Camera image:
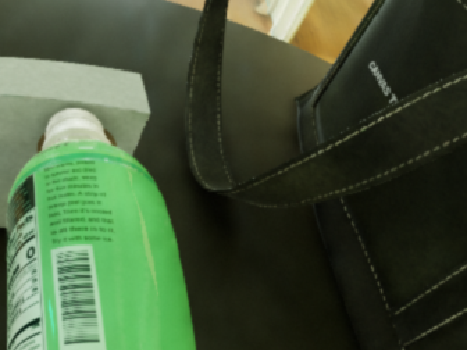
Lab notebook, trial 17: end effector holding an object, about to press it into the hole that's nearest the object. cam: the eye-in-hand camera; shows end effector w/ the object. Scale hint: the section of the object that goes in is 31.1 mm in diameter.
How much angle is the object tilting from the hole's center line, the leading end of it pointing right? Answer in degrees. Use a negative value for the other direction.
-1

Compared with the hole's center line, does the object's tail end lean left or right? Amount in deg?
Right, 1 degree

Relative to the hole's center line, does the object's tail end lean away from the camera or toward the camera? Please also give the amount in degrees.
Toward, 5 degrees

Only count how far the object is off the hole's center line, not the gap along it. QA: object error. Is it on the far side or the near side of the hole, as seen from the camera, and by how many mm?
Near side, 17.7 mm

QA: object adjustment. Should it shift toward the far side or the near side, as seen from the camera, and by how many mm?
Far side, 17.7 mm
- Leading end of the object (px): (73, 127)
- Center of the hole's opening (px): (76, 149)
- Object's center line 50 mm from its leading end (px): (82, 192)
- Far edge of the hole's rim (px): (78, 170)
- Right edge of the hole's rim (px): (111, 147)
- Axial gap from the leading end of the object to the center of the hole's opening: 1.8 mm
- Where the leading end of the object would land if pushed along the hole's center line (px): (73, 125)
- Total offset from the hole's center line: 17.7 mm
